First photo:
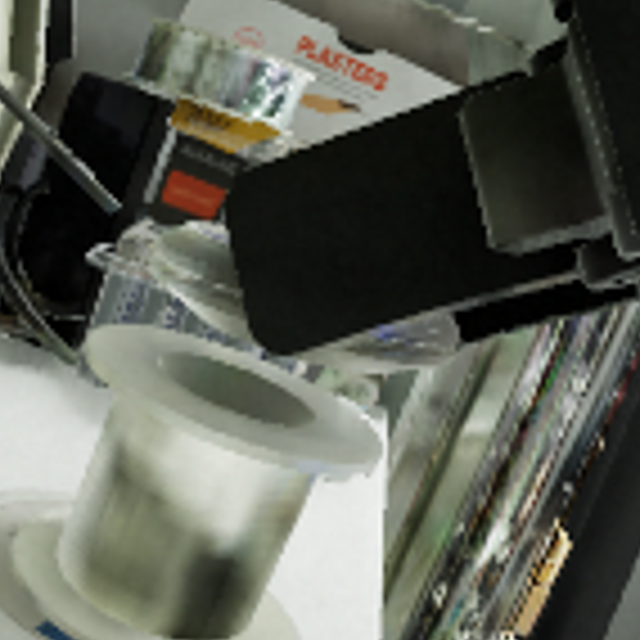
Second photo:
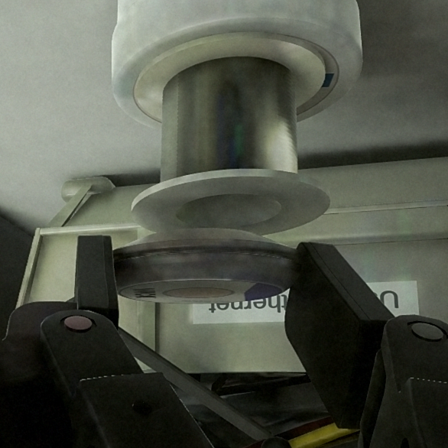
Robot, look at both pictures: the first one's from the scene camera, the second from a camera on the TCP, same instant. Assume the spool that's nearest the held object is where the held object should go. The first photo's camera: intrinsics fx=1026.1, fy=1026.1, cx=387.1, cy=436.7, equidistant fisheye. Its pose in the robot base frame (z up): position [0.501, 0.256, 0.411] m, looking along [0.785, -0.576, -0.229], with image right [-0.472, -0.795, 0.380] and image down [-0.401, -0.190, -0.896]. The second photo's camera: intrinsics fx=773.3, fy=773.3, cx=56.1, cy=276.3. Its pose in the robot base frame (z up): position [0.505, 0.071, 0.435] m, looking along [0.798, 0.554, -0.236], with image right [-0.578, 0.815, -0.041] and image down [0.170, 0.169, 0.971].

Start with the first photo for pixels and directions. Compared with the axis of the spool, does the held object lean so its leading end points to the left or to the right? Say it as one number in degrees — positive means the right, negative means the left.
4.1
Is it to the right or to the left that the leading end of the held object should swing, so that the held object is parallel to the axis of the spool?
Left
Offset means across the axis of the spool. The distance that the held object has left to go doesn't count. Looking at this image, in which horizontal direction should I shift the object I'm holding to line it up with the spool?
To the left.
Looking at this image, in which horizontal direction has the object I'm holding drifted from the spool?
To the right.
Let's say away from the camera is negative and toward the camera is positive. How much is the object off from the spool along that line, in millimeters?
-5.2 mm
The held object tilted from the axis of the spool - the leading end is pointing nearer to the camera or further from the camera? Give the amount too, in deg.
Nearer, 0.6 degrees
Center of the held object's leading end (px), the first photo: [292, 339]
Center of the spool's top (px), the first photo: [235, 386]
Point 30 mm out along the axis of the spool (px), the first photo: [319, 174]
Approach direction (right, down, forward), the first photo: [-0.38, 0.90, 0.23]
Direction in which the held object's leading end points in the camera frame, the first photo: [-0.31, 0.92, 0.23]
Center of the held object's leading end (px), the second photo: [199, 242]
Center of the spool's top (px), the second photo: [228, 212]
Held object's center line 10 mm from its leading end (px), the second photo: [200, 287]
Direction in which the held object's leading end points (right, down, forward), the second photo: [0.02, -0.99, 0.17]
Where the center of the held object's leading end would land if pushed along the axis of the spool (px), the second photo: [199, 208]
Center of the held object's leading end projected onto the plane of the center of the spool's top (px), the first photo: [272, 390]
